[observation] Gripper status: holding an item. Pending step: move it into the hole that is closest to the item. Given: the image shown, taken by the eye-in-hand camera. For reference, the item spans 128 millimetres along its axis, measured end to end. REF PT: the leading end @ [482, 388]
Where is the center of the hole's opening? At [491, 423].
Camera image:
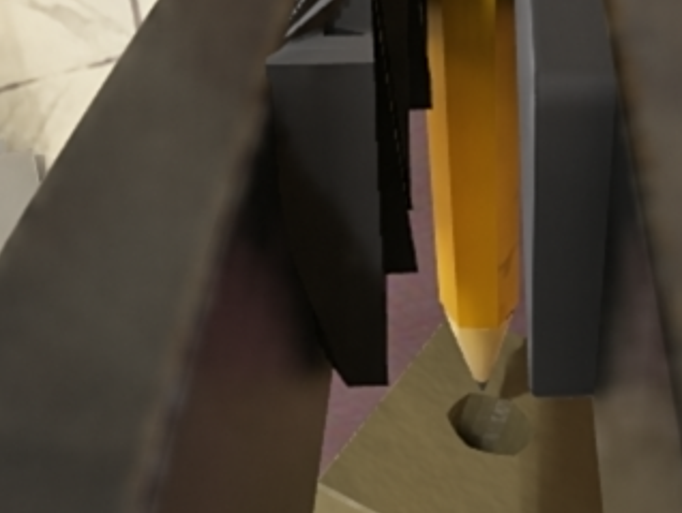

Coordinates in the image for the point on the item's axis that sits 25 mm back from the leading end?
[477, 252]

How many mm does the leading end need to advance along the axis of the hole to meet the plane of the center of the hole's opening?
5.6 mm

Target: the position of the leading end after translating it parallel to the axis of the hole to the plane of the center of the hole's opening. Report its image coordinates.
[470, 420]

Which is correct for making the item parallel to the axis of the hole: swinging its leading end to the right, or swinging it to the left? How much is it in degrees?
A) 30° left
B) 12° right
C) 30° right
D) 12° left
D

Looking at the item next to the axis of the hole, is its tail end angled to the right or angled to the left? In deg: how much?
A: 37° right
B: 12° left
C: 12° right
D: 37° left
B

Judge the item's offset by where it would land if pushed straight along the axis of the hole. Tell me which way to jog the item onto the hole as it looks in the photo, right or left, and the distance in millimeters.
Right, 2.4 millimeters

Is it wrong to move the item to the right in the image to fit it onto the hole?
No

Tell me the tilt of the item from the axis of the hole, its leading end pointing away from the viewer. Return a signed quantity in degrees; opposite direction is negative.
18

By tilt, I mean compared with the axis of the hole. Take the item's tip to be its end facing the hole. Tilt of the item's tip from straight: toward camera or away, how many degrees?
Away, 18°
